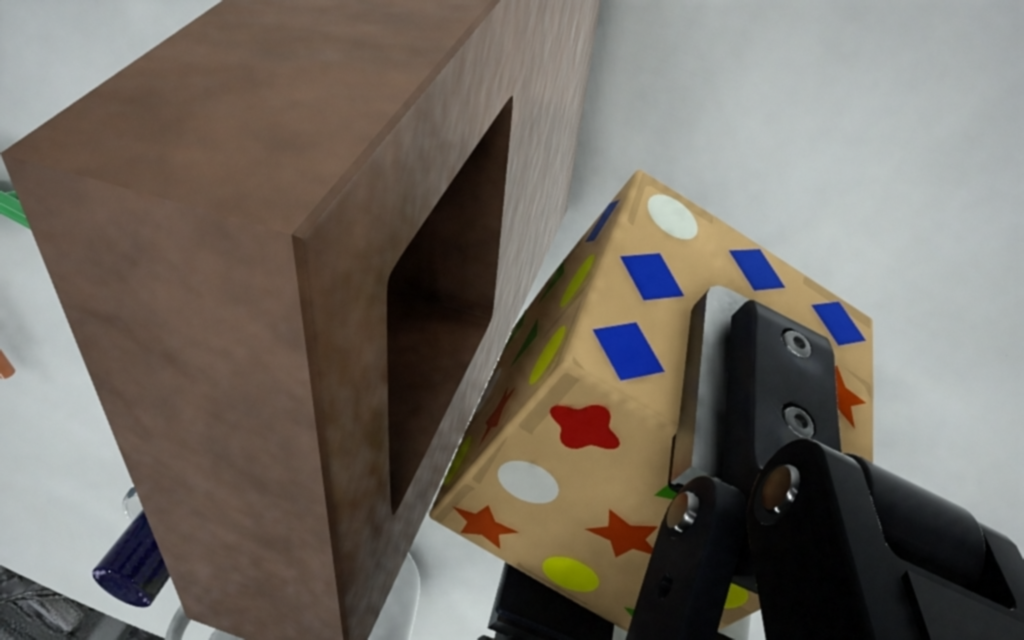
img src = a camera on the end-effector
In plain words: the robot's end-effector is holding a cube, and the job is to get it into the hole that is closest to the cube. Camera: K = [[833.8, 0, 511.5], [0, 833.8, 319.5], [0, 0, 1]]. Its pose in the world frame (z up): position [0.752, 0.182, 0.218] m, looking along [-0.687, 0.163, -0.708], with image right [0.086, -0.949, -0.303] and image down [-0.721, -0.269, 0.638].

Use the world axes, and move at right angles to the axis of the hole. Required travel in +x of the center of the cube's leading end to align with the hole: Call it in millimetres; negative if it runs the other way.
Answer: 1

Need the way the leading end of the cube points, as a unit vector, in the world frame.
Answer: [0.37, 0.93, 0.00]

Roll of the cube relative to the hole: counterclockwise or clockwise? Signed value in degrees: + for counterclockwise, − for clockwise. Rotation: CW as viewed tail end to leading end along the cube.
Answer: 1

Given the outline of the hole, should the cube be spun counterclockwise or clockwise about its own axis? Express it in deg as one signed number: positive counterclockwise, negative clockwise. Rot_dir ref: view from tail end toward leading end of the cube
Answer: -1

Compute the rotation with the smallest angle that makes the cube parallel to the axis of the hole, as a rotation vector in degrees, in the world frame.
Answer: [0, 0, 22]

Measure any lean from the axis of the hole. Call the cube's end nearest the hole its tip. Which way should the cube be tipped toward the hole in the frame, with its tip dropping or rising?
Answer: dropping

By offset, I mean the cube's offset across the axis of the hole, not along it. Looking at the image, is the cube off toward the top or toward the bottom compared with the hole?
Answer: It's off toward the bottom of the image.

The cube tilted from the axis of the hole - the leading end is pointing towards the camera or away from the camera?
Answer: towards

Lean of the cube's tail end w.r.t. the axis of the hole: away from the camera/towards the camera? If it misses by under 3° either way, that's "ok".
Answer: away

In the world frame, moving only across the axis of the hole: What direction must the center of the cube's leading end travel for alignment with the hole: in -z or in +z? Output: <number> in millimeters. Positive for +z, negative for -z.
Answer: -2

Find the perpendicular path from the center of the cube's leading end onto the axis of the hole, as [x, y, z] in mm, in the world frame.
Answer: [1.3, 0.0, -2.1]

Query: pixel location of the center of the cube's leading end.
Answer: (527, 339)

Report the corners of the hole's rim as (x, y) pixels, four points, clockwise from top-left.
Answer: (514, 86), (493, 317), (391, 522), (383, 282)

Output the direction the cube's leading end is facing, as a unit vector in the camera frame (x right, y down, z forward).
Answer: [-0.85, -0.52, -0.11]

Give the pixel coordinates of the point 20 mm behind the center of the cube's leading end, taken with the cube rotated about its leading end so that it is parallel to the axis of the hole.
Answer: (635, 370)

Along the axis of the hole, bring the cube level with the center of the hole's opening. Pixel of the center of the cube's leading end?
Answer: (448, 317)
